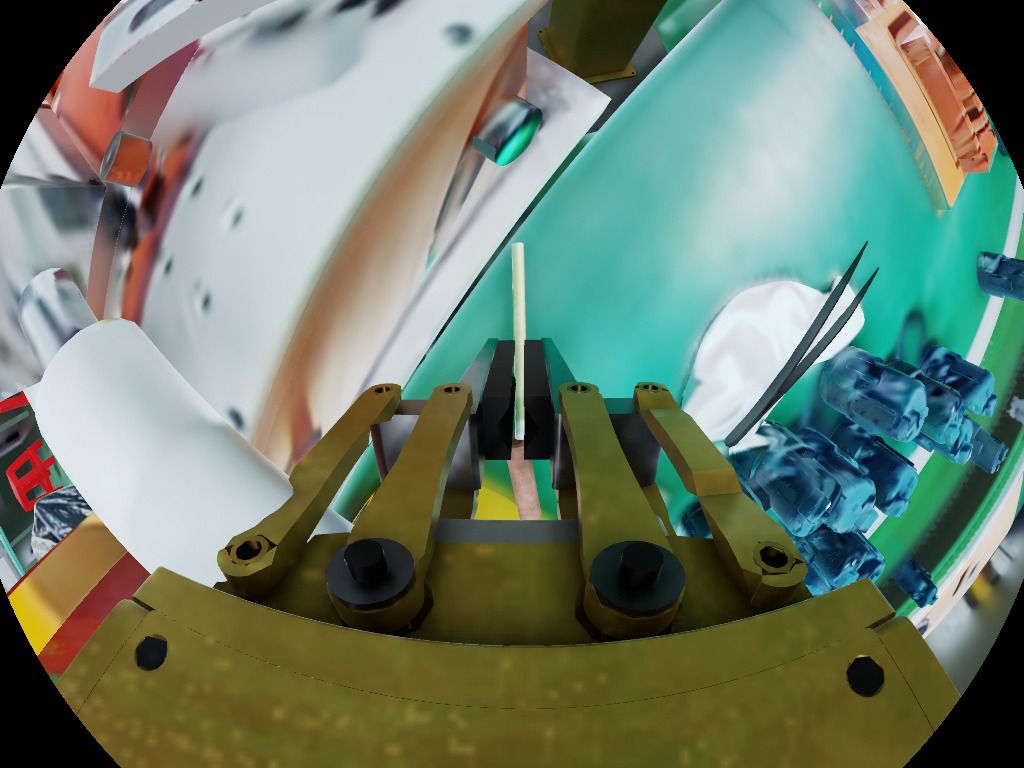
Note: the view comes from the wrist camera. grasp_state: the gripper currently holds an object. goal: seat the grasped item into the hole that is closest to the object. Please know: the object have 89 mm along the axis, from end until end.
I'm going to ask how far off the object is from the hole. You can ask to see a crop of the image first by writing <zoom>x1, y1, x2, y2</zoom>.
<zoom>470, 370, 570, 470</zoom>
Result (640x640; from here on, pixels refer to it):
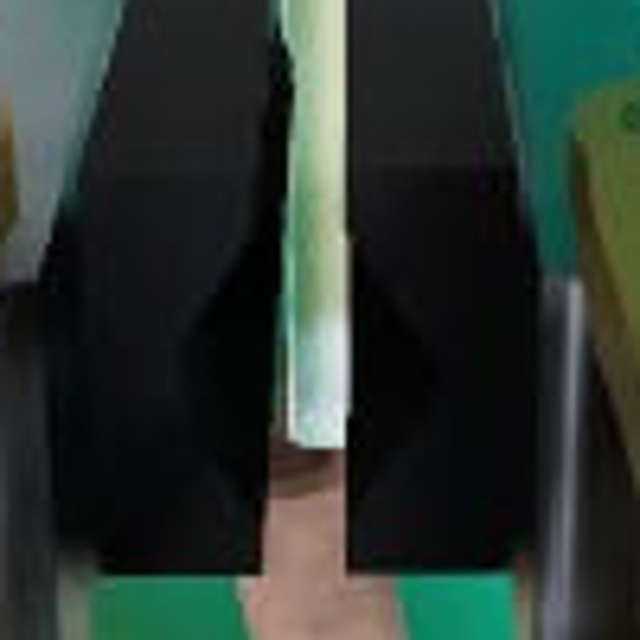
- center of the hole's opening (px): (293, 461)
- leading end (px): (327, 435)
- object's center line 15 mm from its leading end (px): (324, 238)
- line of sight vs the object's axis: 70°
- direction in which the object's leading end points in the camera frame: [0.02, 0.98, 0.21]
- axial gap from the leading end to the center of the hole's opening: 2.6 mm
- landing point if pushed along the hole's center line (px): (333, 466)
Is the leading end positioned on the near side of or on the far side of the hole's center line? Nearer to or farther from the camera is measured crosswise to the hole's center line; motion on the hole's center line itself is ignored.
near side
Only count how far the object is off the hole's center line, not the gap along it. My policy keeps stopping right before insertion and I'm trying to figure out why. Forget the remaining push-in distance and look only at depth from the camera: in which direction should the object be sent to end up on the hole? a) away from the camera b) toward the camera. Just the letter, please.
a
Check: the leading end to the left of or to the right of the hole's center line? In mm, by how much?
2.8 mm right
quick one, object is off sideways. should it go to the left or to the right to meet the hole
to the left
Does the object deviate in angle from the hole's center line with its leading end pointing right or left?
left
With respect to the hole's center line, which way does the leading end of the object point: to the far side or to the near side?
near side
